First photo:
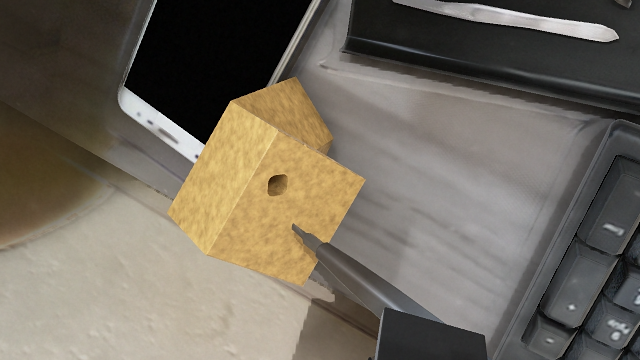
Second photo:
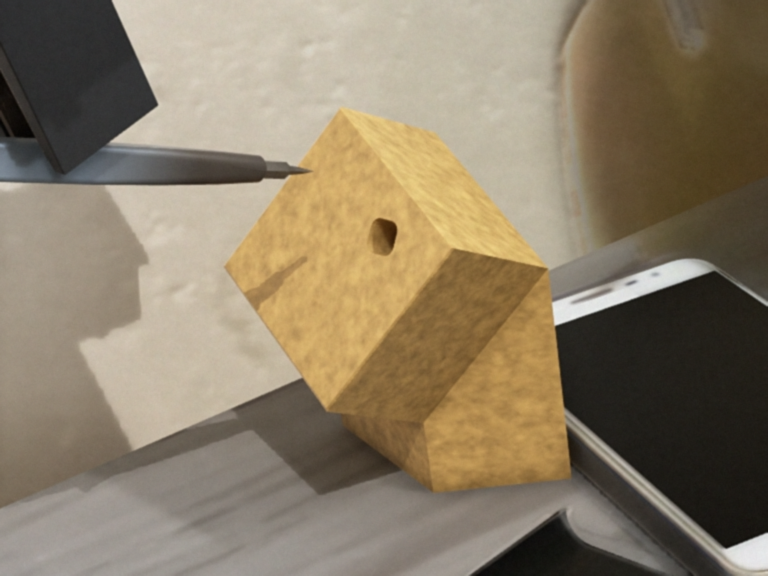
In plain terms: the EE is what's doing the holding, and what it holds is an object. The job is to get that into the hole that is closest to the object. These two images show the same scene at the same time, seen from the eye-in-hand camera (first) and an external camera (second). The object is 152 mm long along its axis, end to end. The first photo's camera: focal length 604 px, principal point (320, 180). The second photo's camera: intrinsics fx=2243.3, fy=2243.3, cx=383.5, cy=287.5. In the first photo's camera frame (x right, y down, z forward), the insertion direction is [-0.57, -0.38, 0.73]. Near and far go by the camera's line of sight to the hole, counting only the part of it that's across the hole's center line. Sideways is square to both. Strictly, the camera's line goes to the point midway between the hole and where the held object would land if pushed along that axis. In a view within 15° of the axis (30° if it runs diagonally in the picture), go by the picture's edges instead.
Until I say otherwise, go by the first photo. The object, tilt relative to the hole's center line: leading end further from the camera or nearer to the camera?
Nearer

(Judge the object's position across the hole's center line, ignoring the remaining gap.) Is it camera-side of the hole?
Yes.

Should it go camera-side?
No.

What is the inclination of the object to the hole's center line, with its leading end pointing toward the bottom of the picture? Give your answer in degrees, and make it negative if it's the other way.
0

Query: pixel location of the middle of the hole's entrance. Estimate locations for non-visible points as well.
(277, 185)

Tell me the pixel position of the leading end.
(292, 226)

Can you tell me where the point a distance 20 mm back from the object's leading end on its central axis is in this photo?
(333, 259)

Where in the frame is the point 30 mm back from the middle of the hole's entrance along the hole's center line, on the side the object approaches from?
(323, 219)

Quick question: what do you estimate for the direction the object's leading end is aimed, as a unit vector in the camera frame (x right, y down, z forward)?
[-0.67, -0.47, 0.58]

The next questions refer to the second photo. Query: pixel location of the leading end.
(310, 170)

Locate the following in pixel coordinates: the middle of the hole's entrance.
(382, 237)

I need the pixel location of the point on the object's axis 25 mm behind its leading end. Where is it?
(221, 167)

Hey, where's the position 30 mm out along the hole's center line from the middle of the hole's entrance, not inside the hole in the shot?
(296, 218)

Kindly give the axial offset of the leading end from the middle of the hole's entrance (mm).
28

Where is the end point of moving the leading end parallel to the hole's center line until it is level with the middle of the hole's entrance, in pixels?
(390, 189)

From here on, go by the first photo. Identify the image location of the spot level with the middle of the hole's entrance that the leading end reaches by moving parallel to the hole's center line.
(250, 192)
